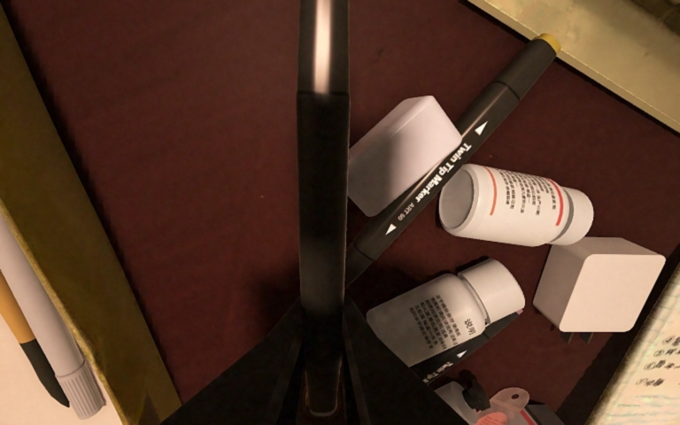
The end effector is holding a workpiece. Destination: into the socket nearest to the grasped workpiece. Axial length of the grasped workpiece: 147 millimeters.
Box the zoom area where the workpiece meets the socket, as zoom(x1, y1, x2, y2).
zoom(250, 260, 410, 420)
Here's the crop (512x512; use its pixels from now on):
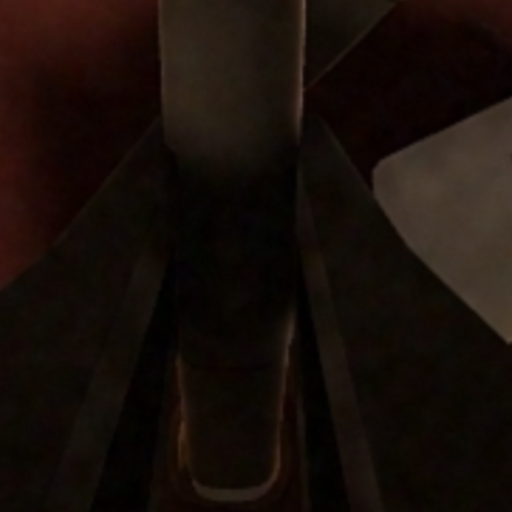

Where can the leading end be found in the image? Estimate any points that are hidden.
(232, 461)

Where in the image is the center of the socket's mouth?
(229, 445)

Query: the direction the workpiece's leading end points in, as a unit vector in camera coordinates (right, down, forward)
[-0.03, 0.93, 0.36]

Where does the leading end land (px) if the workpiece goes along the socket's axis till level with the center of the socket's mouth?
(230, 478)

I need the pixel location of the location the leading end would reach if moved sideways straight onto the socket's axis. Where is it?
(231, 429)

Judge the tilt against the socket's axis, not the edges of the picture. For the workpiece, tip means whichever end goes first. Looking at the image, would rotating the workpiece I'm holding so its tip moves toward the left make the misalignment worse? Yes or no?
No

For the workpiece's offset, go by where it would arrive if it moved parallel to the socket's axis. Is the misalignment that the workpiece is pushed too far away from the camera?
No

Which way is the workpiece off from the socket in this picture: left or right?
right

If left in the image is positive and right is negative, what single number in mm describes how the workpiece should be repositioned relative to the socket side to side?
+1 mm

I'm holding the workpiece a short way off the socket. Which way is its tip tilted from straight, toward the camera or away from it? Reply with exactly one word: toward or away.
away

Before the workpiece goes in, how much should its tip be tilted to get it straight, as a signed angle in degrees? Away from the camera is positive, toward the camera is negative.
-1.9°
